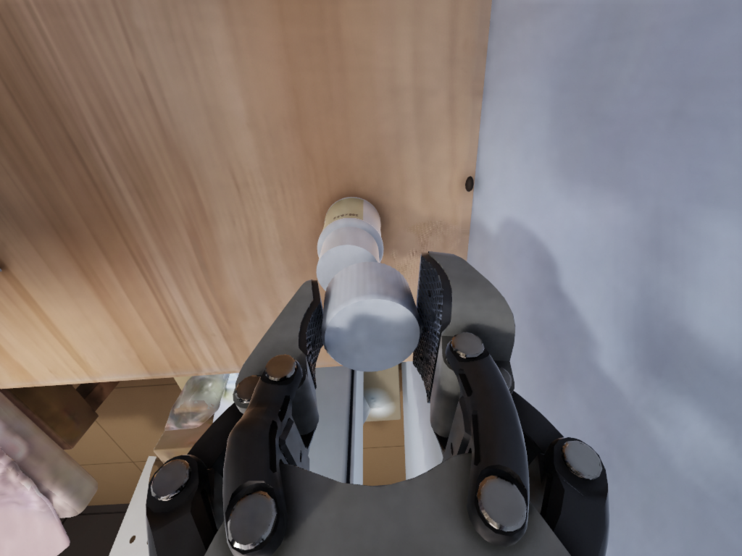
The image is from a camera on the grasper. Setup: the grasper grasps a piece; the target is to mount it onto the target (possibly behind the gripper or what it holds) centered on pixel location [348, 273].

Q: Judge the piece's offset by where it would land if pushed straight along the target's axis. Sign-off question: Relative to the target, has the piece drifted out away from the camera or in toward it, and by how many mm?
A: In toward the camera, 4 mm
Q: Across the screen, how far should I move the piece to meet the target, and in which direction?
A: 9 mm to the left
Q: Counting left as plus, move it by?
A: 9 mm
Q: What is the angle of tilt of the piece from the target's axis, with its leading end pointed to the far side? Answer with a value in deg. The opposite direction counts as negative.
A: 1
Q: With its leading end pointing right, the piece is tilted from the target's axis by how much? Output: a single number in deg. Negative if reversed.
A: -4
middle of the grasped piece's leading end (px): [368, 299]
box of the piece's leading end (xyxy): [324, 261, 410, 332]
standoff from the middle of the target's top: 27 mm
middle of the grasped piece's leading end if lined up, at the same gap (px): [345, 305]
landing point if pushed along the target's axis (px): [367, 268]
